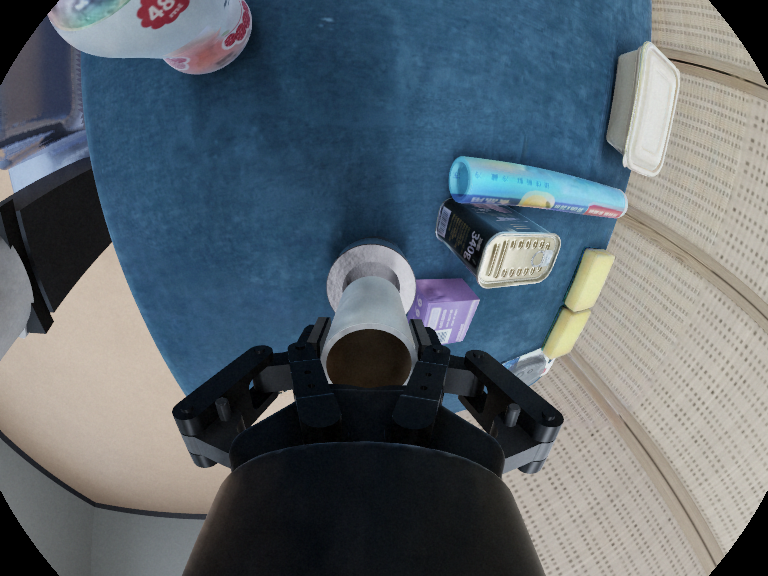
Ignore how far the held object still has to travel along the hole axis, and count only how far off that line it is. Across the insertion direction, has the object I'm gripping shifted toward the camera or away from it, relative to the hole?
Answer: It has shifted away from the camera.
